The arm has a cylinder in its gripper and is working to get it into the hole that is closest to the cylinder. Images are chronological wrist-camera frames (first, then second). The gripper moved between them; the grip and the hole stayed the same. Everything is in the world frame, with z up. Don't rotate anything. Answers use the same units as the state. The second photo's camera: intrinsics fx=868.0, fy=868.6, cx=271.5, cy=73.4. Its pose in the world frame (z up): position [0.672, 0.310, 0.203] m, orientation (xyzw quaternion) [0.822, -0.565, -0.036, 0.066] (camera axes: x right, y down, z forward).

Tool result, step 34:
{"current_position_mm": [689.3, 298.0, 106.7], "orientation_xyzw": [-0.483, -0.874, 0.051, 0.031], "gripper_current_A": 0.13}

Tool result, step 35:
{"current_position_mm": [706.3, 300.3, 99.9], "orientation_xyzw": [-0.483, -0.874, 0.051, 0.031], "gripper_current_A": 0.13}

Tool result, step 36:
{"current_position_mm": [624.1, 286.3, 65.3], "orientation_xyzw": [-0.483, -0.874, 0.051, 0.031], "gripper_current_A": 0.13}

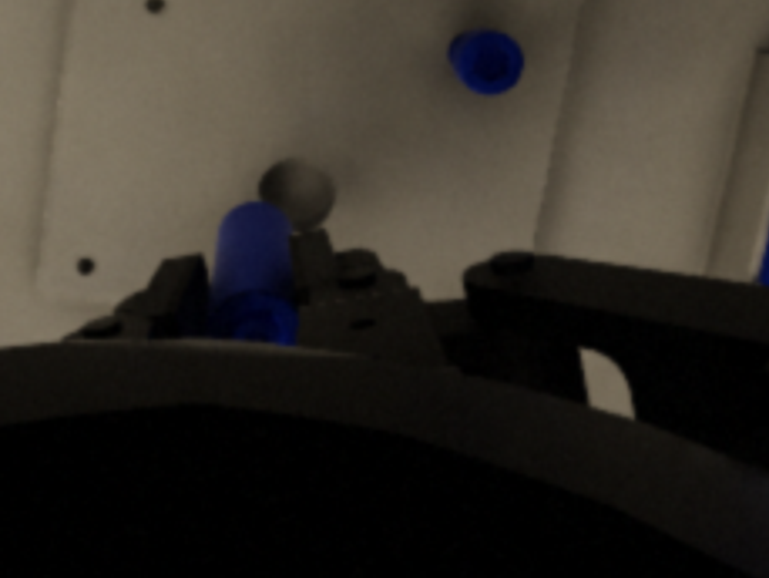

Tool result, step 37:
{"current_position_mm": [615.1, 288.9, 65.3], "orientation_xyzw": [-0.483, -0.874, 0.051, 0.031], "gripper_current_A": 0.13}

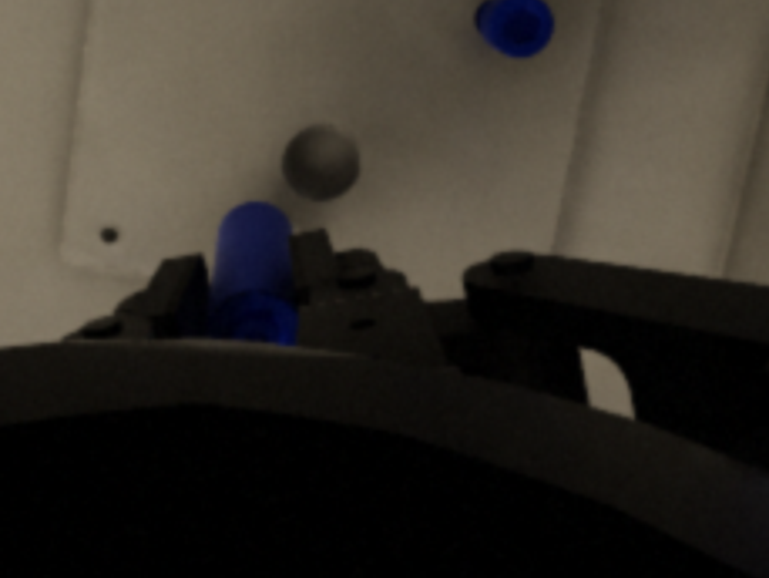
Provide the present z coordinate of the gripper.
65.3
